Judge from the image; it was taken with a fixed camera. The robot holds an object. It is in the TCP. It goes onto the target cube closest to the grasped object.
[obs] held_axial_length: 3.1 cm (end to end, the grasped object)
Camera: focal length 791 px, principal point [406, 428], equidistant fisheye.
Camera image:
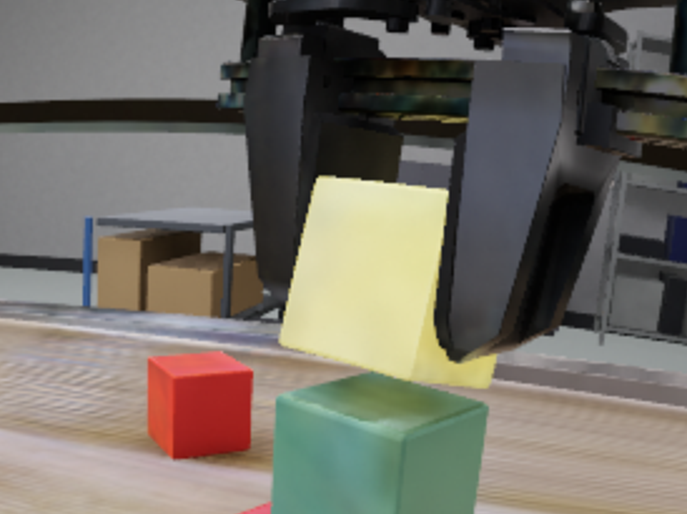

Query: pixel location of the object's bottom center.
[386, 367]

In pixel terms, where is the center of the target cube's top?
[385, 397]

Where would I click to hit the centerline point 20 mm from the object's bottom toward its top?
[411, 259]

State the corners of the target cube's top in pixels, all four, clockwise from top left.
[272, 392], [371, 368], [492, 402], [403, 435]

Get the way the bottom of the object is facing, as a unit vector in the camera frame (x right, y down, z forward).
[-0.22, 0.96, 0.14]

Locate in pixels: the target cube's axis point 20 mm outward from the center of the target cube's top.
[395, 290]

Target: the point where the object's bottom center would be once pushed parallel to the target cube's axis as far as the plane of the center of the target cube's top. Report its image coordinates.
[383, 398]

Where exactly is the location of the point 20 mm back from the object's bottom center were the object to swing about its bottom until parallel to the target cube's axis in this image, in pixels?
[397, 257]

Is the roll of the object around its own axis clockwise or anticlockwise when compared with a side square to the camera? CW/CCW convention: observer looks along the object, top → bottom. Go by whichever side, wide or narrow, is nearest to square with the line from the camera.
clockwise

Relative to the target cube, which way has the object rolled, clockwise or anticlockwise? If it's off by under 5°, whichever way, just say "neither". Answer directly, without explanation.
neither

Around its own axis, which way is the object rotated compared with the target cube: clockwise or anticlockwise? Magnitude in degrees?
1° anticlockwise

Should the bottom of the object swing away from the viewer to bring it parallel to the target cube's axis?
yes
